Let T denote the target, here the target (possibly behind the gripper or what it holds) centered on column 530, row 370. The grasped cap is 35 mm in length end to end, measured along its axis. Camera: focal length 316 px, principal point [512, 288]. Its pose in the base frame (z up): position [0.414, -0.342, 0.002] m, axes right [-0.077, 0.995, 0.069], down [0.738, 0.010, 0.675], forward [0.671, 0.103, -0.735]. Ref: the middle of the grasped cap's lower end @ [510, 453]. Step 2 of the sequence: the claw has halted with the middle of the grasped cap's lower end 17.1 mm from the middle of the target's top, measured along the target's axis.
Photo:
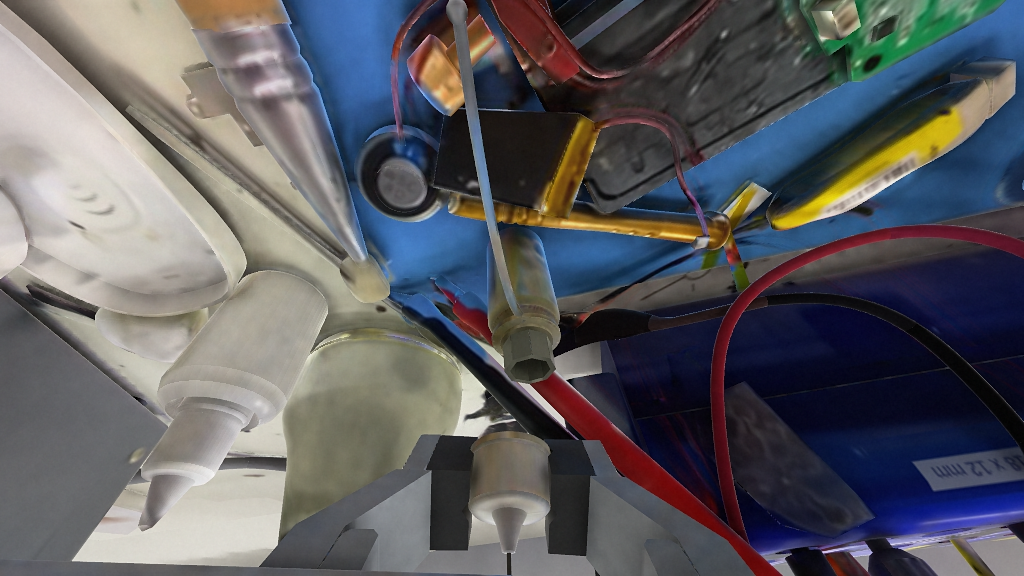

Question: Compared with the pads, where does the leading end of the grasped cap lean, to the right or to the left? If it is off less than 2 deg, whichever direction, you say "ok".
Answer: ok
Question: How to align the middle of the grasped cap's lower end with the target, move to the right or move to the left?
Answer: Right
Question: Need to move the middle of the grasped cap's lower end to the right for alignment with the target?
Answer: Yes
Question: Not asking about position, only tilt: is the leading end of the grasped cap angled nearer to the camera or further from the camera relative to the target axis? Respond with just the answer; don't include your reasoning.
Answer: Further
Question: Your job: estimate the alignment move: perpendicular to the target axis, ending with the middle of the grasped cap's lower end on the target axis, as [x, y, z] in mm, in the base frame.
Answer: [-9.6, 5.8, 0.0]
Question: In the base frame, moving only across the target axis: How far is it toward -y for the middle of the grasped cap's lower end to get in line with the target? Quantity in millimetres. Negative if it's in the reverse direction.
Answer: -5.8
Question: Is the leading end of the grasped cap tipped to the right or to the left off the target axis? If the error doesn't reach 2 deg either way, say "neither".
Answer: Right
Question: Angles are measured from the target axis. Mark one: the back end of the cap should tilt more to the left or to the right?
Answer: right
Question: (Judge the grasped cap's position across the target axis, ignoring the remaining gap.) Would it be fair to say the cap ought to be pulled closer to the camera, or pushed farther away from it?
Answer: pulled
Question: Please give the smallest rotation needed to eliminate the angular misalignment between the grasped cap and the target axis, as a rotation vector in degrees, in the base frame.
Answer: [-5, 7, 0]
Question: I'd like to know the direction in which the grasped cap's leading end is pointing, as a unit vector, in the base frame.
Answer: [0.11, 0.09, -0.99]
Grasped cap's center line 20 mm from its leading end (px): [508, 557]
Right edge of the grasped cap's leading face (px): [550, 452]
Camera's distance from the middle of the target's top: 8.7 cm
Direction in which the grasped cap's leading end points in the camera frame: [0.01, -0.58, 0.81]
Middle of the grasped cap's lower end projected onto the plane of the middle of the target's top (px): [506, 389]
